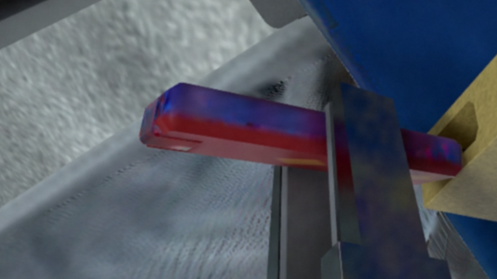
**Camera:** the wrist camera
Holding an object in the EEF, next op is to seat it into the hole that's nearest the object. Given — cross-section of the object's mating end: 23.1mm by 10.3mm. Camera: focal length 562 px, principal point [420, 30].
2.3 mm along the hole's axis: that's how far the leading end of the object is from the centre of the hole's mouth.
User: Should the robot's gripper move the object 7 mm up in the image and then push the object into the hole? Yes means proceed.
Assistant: No. Tilt the object's back end 11° farther from the camera, pivoting on its leading end. Twist it 20° counterclockwise, as seen from its back end. Then make that move, and guide it straight in.
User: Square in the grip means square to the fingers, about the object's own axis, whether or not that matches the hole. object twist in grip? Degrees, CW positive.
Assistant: +25°
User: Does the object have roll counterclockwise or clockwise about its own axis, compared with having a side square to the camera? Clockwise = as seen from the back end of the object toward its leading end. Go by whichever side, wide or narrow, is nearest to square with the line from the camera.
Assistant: Counterclockwise
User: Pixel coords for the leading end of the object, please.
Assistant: [440, 164]
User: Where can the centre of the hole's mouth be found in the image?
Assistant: [452, 140]
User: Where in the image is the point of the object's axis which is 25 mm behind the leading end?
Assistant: [368, 151]
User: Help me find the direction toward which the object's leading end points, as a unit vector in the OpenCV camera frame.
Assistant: [0.79, 0.27, 0.55]
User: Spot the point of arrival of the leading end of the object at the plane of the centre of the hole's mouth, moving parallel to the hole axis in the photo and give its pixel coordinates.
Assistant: [446, 165]
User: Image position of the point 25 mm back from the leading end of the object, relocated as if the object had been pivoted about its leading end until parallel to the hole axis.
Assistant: [361, 146]
